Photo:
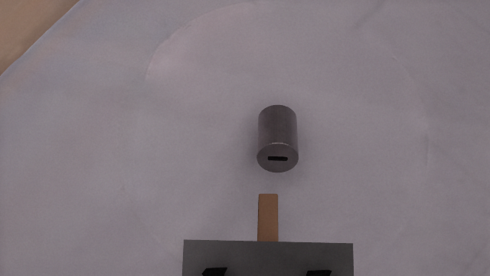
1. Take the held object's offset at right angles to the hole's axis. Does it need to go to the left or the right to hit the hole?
right

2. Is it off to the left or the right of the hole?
left

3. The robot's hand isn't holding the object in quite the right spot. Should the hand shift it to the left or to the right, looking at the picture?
It should shift it to the right.

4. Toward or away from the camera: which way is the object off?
Away from the camera

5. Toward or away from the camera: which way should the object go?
Toward the camera

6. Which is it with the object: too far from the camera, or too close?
Too far from the camera, 5.5 mm.
